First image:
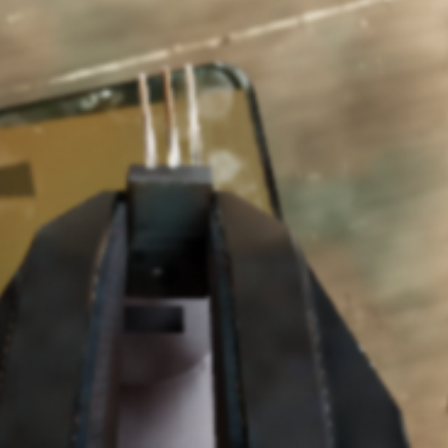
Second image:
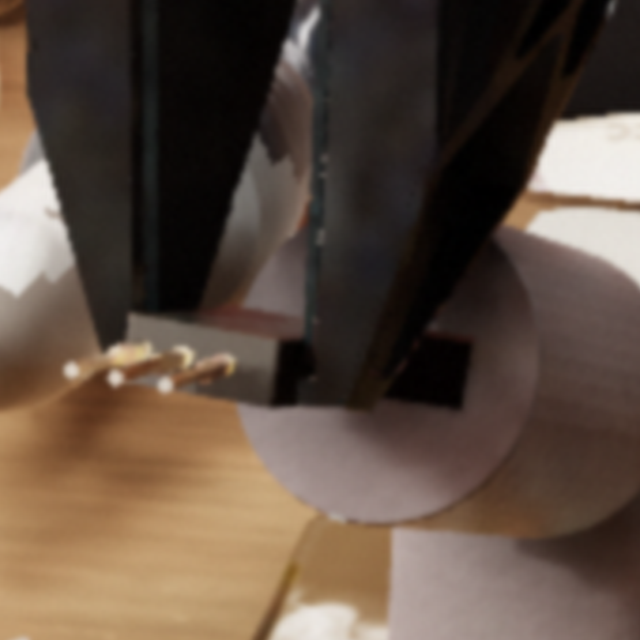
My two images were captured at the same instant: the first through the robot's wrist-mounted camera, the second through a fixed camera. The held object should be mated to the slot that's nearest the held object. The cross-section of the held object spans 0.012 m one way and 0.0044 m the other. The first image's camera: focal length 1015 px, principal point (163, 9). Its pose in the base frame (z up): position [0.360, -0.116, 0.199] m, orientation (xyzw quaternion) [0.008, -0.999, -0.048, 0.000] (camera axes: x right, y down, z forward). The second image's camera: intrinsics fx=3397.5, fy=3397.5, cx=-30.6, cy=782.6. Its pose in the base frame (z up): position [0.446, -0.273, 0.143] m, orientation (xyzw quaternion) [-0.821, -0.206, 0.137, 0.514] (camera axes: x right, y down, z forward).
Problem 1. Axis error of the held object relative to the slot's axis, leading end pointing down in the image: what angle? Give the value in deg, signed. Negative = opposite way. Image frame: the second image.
-6
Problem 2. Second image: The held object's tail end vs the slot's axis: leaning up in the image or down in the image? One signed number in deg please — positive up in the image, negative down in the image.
-6
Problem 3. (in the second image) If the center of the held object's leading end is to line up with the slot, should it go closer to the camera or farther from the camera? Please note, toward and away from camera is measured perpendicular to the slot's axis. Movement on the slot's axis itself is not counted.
Closer
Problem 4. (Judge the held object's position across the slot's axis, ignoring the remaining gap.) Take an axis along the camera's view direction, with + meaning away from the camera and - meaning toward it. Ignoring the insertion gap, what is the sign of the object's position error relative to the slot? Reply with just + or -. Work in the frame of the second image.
+
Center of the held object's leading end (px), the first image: (164, 288)
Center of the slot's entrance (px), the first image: (136, 318)
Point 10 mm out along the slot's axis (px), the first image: (137, 259)
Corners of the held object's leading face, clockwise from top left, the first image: (121, 277), (208, 279), (208, 299), (118, 297)
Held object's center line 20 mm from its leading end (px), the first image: (164, 152)
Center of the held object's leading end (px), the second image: (307, 351)
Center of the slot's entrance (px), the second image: (382, 360)
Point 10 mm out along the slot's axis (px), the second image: (330, 350)
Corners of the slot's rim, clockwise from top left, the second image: (304, 311), (474, 336), (461, 410), (292, 383)
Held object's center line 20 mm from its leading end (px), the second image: (190, 364)
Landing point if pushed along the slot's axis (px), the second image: (334, 356)
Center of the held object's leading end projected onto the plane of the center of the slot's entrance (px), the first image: (163, 317)
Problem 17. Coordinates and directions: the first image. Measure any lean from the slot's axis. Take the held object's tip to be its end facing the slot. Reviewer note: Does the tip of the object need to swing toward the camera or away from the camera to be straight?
The tip needs to swing 6° away from the camera.
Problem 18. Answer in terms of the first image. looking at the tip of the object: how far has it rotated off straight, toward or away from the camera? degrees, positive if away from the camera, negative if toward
-6°
